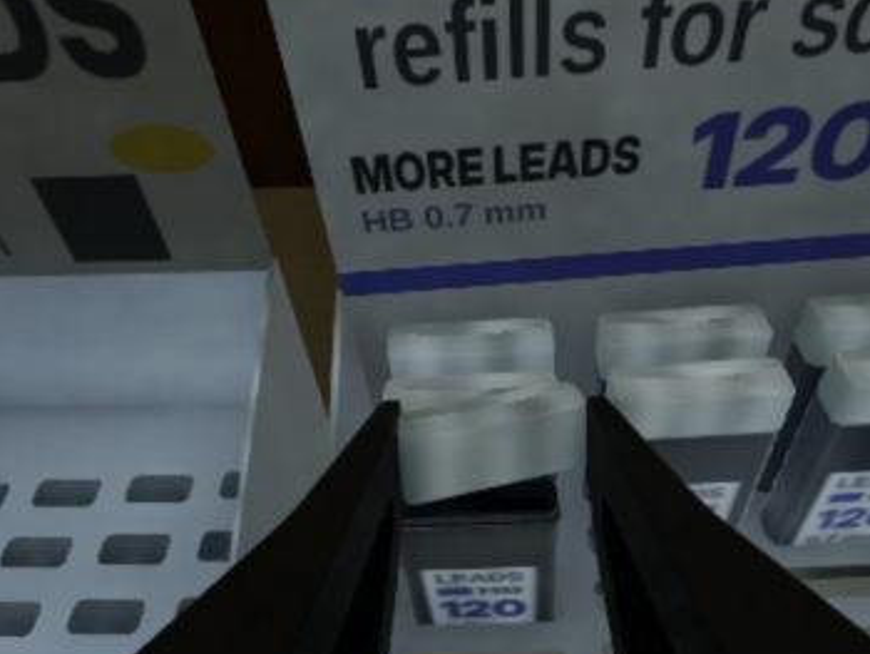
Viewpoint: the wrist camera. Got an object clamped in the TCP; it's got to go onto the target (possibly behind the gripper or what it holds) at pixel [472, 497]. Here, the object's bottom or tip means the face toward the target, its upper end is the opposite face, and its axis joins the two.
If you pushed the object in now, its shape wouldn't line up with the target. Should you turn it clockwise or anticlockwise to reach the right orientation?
Turn it clockwise.
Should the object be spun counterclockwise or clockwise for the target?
Clockwise
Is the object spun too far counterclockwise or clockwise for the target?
Counterclockwise
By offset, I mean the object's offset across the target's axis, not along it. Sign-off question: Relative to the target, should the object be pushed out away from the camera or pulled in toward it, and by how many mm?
Out away from the camera, 1.8 mm
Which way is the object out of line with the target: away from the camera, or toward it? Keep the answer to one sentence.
It is out of line toward the camera.
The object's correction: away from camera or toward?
Away from the camera.
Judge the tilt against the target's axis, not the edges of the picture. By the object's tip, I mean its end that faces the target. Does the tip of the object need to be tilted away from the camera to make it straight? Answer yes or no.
yes
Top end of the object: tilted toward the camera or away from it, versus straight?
Away
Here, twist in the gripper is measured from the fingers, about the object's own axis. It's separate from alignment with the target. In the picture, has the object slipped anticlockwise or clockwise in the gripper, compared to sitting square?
anticlockwise
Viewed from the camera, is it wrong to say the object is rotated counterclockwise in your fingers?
No
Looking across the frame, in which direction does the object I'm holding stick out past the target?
To the right.
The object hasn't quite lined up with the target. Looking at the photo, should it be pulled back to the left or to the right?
It should be pulled back to the left.
